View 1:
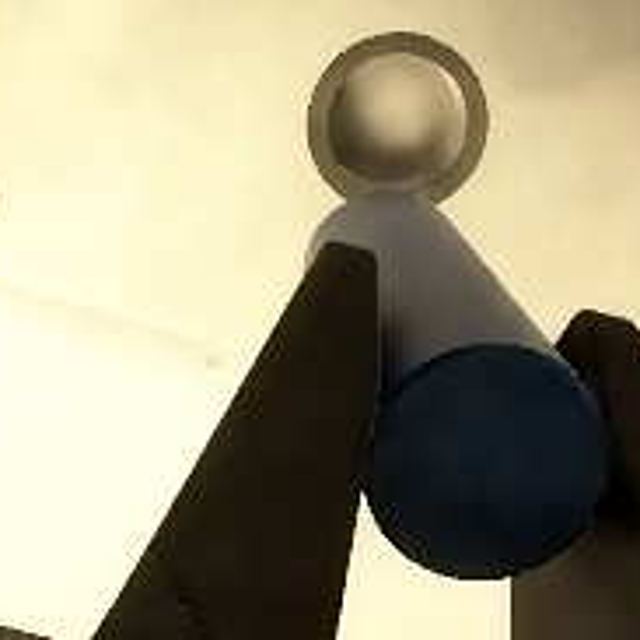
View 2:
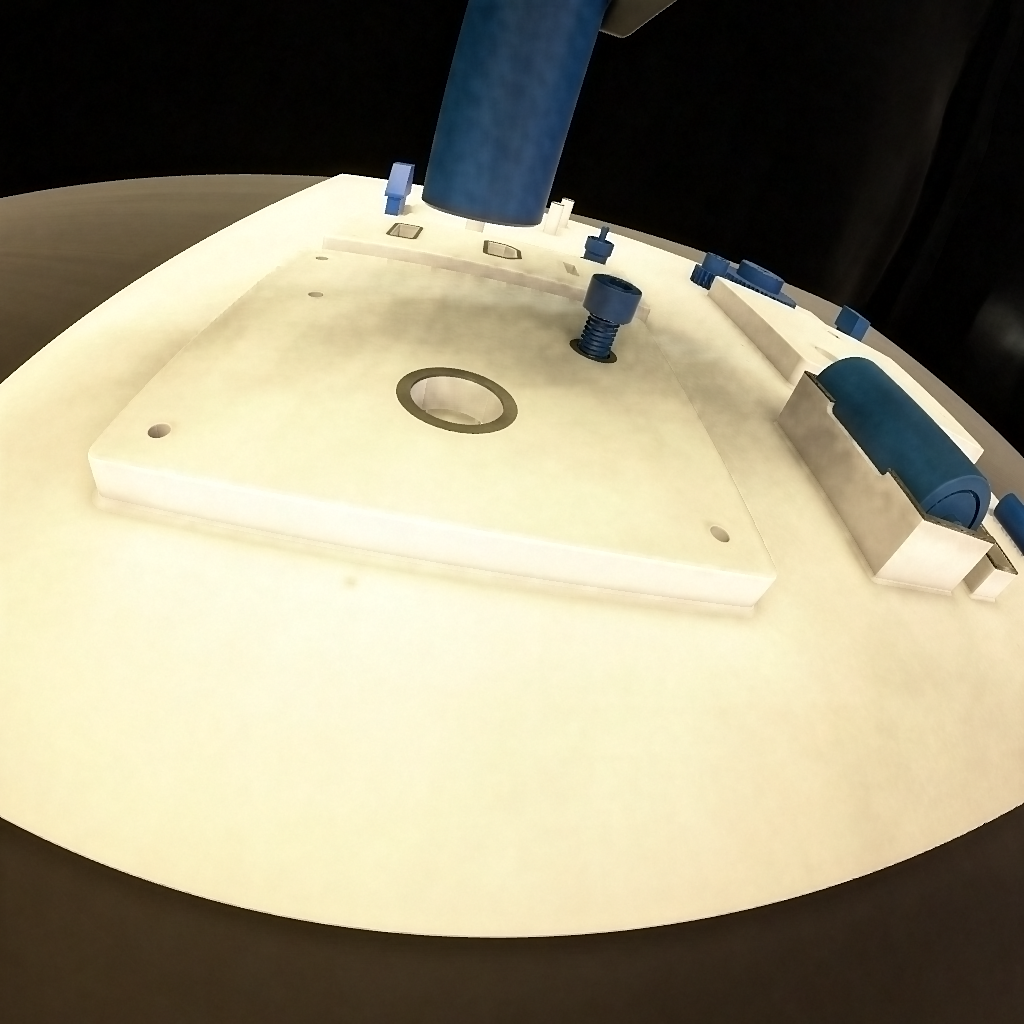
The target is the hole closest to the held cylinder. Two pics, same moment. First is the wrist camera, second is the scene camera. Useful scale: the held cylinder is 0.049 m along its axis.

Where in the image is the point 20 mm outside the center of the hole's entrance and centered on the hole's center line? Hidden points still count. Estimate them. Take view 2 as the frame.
[483, 294]
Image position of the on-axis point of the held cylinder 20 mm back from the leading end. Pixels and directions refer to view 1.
[416, 332]
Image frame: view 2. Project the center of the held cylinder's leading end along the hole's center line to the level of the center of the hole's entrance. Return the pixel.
[431, 424]
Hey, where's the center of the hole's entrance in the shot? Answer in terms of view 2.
[457, 397]
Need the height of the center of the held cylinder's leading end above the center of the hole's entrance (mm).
35
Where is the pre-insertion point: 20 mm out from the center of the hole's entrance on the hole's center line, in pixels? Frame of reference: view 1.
[427, 155]
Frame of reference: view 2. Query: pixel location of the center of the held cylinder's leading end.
[481, 211]
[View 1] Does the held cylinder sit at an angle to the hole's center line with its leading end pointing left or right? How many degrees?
1° right
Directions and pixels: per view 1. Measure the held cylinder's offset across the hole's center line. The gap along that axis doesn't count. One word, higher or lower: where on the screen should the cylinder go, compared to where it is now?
higher
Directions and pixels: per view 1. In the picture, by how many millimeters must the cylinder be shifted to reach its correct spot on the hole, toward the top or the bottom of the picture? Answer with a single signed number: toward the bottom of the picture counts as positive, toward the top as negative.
-9 mm
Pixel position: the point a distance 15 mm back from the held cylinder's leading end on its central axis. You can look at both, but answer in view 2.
[508, 105]
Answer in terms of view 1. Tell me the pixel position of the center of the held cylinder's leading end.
[384, 271]
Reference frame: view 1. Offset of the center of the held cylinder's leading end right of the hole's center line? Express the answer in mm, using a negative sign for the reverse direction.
-7
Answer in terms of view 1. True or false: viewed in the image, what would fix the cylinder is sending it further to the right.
True
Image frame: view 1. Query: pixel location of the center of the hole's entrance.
[397, 124]
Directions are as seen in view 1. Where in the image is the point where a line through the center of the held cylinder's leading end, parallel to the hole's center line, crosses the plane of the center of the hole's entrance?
[341, 195]
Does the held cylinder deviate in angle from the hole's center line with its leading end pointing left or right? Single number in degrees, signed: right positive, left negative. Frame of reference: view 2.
+1
